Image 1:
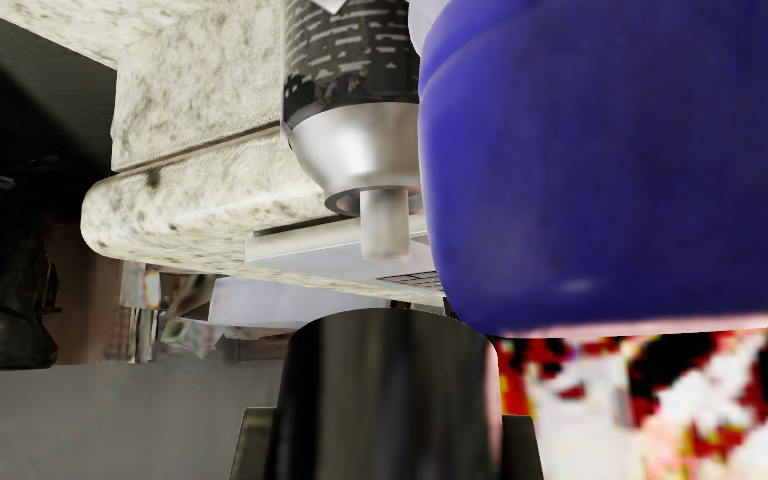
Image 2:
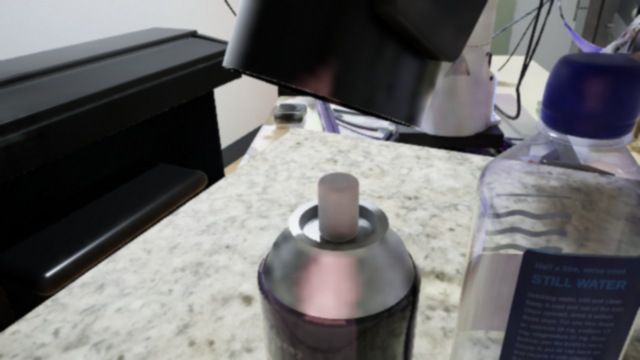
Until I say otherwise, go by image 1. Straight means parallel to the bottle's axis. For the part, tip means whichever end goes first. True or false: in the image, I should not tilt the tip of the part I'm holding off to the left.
False
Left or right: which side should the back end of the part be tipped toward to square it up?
Right
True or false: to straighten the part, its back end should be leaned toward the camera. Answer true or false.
false
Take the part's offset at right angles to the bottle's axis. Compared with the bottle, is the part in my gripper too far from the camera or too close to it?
It's too far from the camera.
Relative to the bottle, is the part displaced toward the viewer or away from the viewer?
Away from the viewer
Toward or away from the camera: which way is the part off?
Away from the camera
